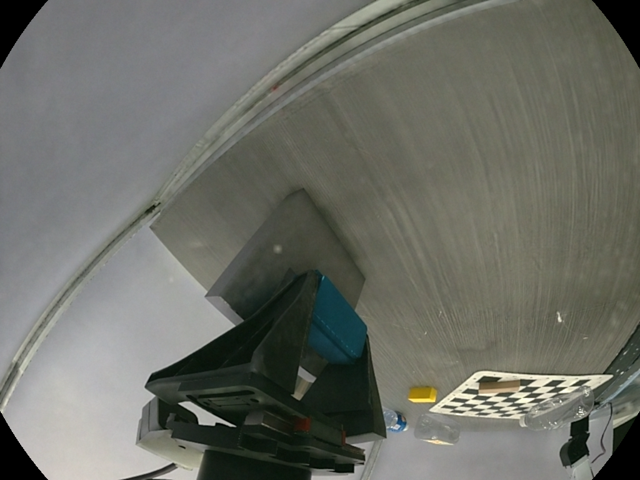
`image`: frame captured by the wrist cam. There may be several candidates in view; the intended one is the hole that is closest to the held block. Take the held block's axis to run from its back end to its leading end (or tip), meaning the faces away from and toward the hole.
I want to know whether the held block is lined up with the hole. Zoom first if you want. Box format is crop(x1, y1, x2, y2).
crop(230, 230, 390, 390)
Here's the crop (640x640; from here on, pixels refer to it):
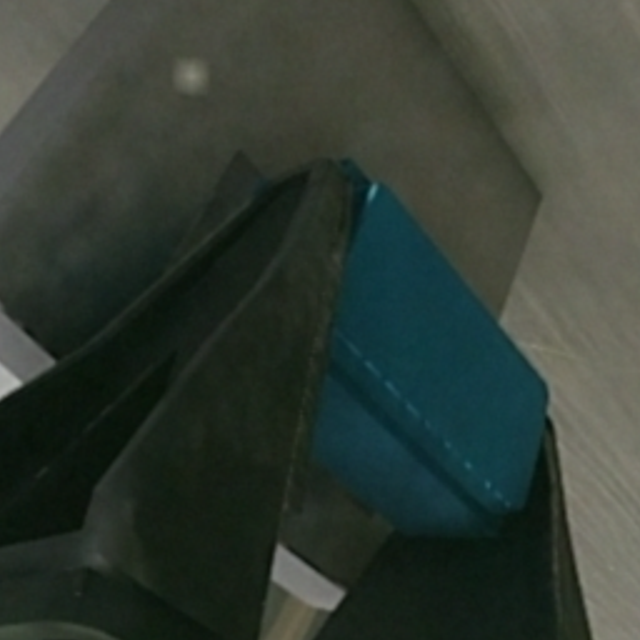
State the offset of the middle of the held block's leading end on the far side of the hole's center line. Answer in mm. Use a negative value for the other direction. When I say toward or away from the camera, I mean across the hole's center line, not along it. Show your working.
Leading end at (337, 372), hole at (308, 346)
Gap along the axis ≈ 9.9 mm
Pushed straight in, it lands at (295, 371)
Its miss has a component of 12.8 px nearer to the camera
Scale that way ≈ 3.92 px/mm
Offset = 12.8 / 3.92 = 3.3 mm
Answer: -3.3
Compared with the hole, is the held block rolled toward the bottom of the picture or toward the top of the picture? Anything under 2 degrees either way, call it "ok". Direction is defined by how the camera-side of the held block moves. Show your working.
Across its leading end, its midline runs from (306, 452) to (365, 299)
Matched to the hole, that would run from (306, 452) to (364, 299)
So it's rolled about 0°
Answer: ok
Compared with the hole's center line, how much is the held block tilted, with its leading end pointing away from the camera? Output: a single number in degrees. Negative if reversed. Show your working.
Leading end at (337, 372)
20 mm back along its center line: (435, 362)
If it were straight, that would be at (433, 373)
The difference has a component of 2.9 px further from the camera
At about 3.78 px/mm, that's 2.9 / 3.78 = 0.8 mm
Its back end leans asin(0.8 / 20) = 2° that way, so its leading end points nearer to the camera
Answer: -2
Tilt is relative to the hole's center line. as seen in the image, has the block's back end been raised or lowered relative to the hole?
it's been raised.
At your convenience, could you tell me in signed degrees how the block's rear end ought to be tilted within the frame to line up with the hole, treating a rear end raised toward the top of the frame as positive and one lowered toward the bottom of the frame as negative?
-5°
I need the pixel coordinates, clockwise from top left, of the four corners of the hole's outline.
(239, 147), (434, 370), (371, 520), (138, 310)
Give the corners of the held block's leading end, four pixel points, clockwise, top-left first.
(258, 179), (453, 396), (409, 539), (178, 335)
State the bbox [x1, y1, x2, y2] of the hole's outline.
[138, 147, 434, 520]
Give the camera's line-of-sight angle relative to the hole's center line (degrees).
47 degrees
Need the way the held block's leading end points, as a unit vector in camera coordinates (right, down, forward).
[-0.78, 0.28, 0.56]
